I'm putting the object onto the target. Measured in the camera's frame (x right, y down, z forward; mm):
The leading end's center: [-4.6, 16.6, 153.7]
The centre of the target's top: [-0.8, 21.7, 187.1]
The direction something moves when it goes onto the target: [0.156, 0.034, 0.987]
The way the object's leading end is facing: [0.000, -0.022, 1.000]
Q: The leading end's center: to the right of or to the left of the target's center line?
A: right
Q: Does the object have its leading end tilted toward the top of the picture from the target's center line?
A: yes
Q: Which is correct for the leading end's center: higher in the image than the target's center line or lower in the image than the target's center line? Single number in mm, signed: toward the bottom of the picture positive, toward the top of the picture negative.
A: -4
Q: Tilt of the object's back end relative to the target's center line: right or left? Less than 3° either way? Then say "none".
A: right
